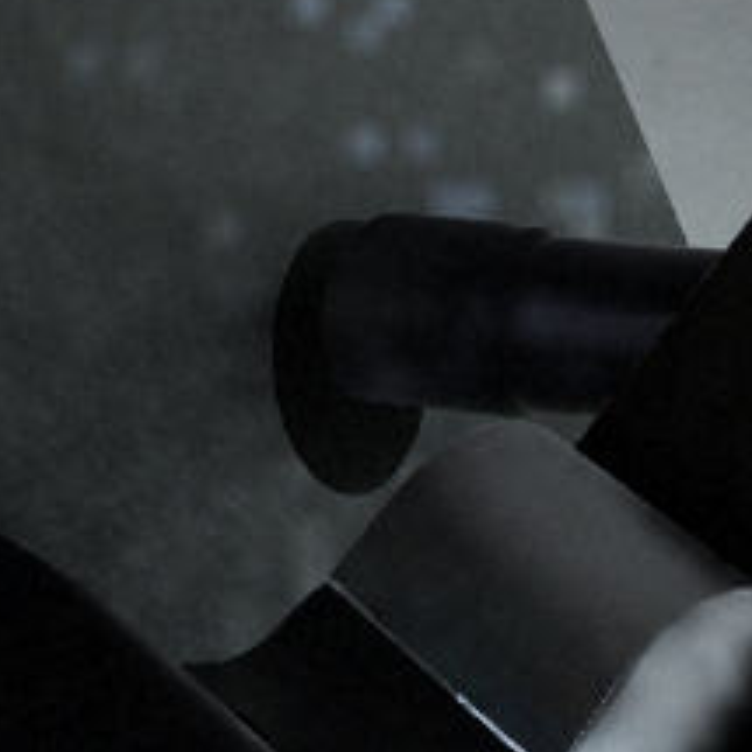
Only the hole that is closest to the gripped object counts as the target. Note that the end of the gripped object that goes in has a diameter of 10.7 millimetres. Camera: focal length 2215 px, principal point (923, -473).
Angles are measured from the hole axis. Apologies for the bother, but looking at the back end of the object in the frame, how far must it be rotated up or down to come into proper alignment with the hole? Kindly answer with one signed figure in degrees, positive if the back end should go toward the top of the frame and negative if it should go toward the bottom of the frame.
+13°
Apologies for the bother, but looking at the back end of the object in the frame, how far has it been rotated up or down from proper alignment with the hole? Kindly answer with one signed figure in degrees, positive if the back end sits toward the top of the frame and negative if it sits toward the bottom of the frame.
-13°
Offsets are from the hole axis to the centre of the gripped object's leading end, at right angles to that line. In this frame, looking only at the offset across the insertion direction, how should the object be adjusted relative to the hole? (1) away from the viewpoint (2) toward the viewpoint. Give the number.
1
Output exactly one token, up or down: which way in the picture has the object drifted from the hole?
up
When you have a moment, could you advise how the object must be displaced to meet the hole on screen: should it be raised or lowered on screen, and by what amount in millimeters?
Lowered, 2.6 mm
